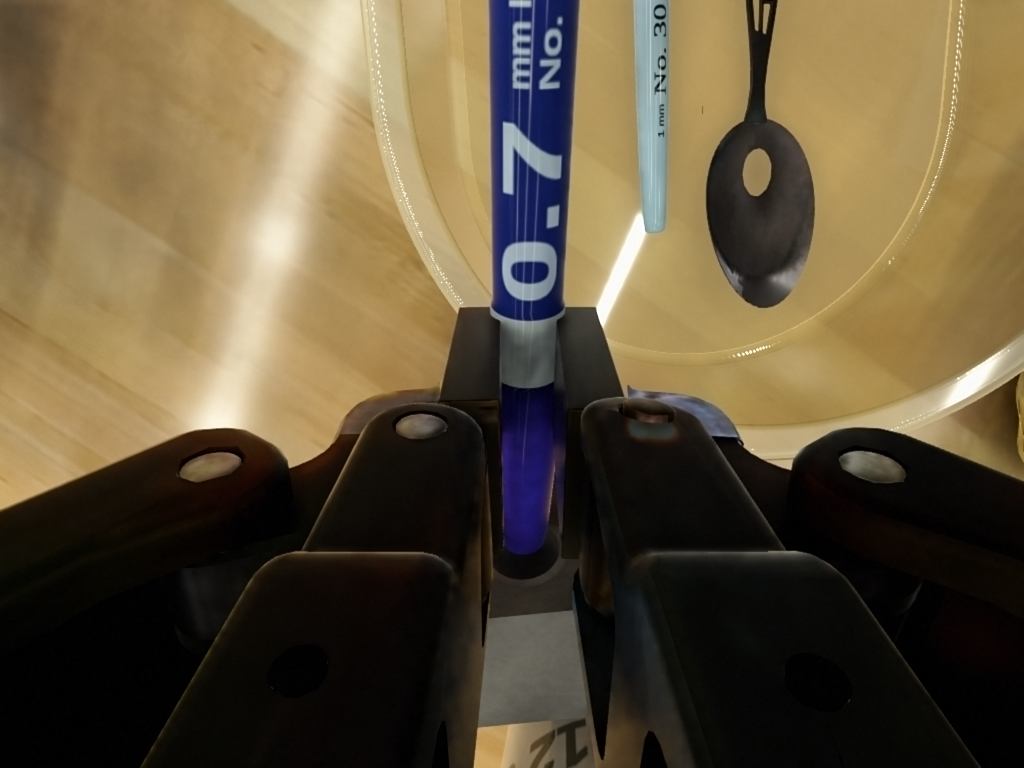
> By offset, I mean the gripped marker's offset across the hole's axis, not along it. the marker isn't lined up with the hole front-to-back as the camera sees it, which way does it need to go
forward, toward the camera

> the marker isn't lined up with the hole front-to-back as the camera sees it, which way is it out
back, away from the camera

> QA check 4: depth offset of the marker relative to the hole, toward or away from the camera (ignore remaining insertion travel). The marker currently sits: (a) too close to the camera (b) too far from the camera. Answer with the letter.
b

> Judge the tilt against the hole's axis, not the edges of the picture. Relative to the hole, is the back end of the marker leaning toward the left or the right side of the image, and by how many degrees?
Toward the right side, 4 degrees

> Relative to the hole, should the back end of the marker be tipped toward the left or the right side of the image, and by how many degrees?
Toward the left side, 4 degrees
